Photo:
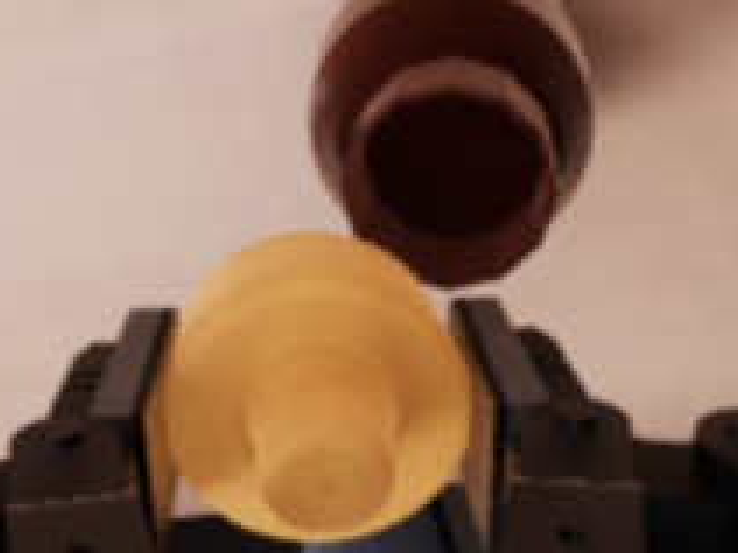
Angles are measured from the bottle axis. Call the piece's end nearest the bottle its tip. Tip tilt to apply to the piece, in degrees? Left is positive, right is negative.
-11°

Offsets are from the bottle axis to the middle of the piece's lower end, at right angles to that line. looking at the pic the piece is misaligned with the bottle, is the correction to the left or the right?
to the right

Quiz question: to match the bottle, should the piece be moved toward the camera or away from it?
Toward it
